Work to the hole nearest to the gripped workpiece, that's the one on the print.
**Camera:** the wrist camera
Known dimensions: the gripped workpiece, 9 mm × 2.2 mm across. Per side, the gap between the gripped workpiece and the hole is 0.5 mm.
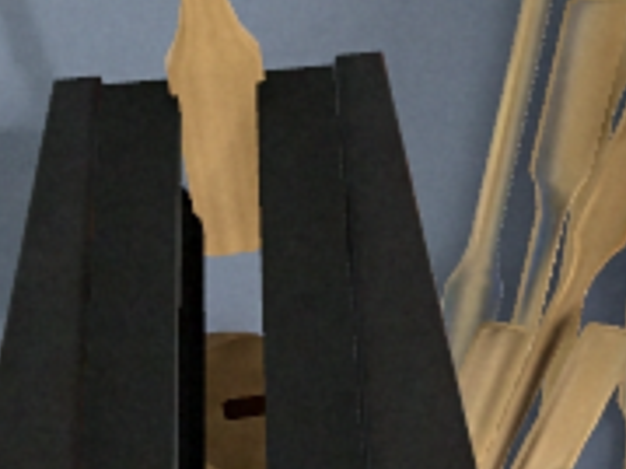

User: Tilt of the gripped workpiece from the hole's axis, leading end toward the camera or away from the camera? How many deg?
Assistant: Away, 4 degrees
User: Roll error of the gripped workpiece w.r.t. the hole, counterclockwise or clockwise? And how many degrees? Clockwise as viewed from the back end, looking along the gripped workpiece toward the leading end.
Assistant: Clockwise, 4 degrees
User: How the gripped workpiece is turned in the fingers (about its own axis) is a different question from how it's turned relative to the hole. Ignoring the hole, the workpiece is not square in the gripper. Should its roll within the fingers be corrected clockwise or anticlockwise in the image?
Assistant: Clockwise
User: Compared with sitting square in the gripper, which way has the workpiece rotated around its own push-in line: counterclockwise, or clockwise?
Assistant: It has rotated counterclockwise, by 6 degrees.
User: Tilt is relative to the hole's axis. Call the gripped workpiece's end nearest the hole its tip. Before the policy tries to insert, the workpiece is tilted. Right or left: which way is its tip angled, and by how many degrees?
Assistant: Right, 6 degrees
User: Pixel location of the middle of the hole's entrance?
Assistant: (262, 404)
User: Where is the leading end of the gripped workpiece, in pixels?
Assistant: (243, 244)
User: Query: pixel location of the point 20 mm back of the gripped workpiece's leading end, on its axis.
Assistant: (222, 117)
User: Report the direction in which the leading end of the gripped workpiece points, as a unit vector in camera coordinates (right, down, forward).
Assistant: [0.13, 0.59, 0.80]
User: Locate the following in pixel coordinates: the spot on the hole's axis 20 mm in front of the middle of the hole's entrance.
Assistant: (264, 298)
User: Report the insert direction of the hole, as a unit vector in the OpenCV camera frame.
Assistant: [0.02, 0.65, 0.76]
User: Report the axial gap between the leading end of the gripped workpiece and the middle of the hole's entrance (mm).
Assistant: 29 mm
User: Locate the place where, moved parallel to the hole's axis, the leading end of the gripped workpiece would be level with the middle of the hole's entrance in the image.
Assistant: (242, 406)
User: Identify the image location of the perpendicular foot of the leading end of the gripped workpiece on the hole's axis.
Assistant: (265, 242)
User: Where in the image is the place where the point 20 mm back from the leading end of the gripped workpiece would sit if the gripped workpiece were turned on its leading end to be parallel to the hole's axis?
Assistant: (243, 106)
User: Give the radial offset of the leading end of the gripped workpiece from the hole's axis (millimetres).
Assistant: 2 mm
